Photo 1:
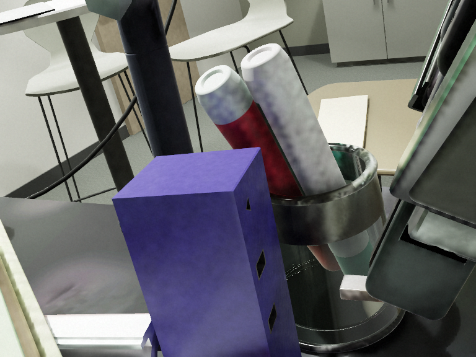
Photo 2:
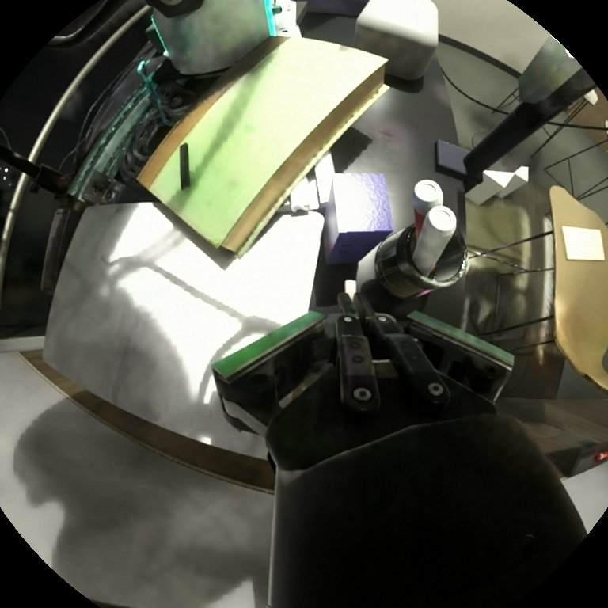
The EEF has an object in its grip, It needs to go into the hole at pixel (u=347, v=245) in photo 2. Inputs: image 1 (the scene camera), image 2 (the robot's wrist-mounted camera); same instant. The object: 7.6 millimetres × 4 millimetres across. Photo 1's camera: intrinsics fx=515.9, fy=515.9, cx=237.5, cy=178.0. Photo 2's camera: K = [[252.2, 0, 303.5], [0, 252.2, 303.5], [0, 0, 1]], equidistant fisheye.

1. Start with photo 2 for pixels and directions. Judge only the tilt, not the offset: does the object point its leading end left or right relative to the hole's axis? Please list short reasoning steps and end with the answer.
Leading end at (350, 281)
10 mm back along its center line: (350, 295)
If it were straight, that would be at (351, 295)
The difference has a component of 1.3 px left
At about 1.44 px/mm, that's 1.3 / 1.44 = 0.9 mm
Its tail end leans asin(0.9 / 10) = 5° that way, so its leading end points right
Final answer: Right
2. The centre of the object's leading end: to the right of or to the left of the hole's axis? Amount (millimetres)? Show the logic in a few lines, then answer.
Leading end at (350, 281), hole at (347, 245)
Gap along the axis ≈ 23.2 mm
Pushed straight in, it lands at (347, 248)
Its miss has a component of 0.4 px left
Scale that way ≈ 1.46 px/mm
Offset = 0.4 / 1.46 = 0.3 mm
Final answer: Left, 0.3 mm
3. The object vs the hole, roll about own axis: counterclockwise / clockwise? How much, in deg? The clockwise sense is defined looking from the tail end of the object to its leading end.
0°
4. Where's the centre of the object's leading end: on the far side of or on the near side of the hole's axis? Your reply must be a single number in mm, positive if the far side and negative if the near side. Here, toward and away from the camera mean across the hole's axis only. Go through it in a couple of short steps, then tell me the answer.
Photo 2: leading end at (350, 281), hole at (347, 245)
Photo 1: leading end at (342, 286), hole at (261, 264)
Let g be the gap along the axis, d the offset away from photo 2's camera, and s the offset to the right in photo 2
s ≈ -0.2 mm
In photo 2 it looks 24.7 mm out along the axis: 0.97 g + 0.23 d = 24.7
In photo 1 it looks 6.9 mm across the axis (down is positive): 0.72 d - 0.7 s = 6.9
Solving: g = 23.2 mm, d = 9.4 mm
Final answer: 9.4
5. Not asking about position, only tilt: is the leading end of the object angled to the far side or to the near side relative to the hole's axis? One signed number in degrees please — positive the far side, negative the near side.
0
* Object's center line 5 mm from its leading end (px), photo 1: (359, 287)
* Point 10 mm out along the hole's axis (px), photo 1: (293, 263)
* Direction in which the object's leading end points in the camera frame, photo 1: [-0.92, 0.02, 0.40]
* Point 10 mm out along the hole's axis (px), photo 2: (348, 259)
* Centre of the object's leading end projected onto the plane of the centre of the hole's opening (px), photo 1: (267, 286)
